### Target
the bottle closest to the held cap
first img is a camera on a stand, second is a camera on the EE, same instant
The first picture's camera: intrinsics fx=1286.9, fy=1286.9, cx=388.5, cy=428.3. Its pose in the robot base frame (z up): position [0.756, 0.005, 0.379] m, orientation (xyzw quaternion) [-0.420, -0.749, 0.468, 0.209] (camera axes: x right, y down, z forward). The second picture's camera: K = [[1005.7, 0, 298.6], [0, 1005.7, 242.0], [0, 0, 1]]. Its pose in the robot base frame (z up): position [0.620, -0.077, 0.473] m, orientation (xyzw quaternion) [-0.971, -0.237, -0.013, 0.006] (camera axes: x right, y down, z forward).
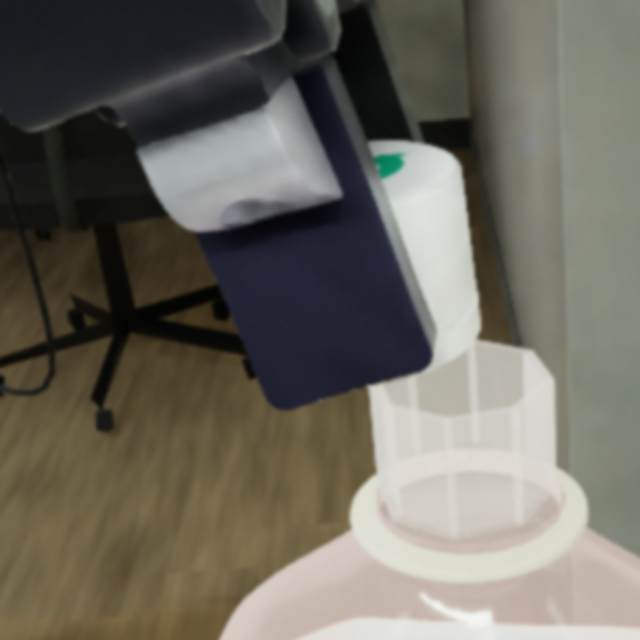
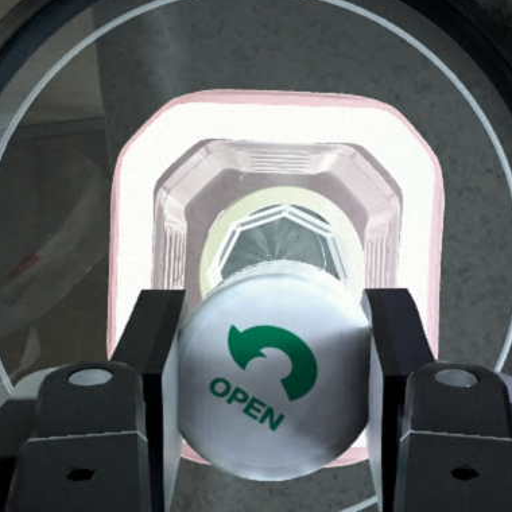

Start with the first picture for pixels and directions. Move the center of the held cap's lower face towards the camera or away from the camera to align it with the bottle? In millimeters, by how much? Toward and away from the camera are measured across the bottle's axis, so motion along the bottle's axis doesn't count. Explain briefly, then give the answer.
Leading end at (364, 339), bottle at (460, 377)
Gap along the axis ≈ 5.9 mm
Pushed straight on, it lands at (367, 377)
Its miss has a component of 6.9 px away from the camera
Scale that way ≈ 3.22 px/mm
Offset = 6.9 / 3.22 = 2.1 mm
=> towards, 2.1 mm
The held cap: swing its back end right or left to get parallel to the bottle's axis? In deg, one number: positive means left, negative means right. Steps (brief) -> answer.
Leading end at (364, 339)
10 mm back along its center line: (354, 269)
If it were straight, that would be at (357, 269)
The difference has a component of 2.3 px left
At about 7.59 px/mm, that's 2.3 / 7.59 = 0.3 mm
Its back end leans asin(0.3 / 10) = 2° that way, so its leading end points right
=> -2
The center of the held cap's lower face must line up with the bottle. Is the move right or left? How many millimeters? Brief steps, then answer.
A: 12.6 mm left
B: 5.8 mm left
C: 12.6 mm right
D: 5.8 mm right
Leading end at (364, 339), bottle at (460, 377)
Gap along the axis ≈ 5.9 mm
Pushed straight on, it lands at (367, 377)
Its miss has a component of 91.9 px left
Scale that way ≈ 7.32 px/mm
Offset = 91.9 / 7.32 = 12.6 mm
=> C
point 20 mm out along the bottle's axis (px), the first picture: (451, 237)
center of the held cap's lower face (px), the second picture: (278, 356)
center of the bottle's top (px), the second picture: (281, 278)
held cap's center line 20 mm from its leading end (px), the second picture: (278, 376)
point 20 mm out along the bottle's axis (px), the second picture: (282, 282)
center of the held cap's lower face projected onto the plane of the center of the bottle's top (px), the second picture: (278, 353)
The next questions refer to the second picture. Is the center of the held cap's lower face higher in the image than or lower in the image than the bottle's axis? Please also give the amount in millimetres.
lower, 12.7 mm
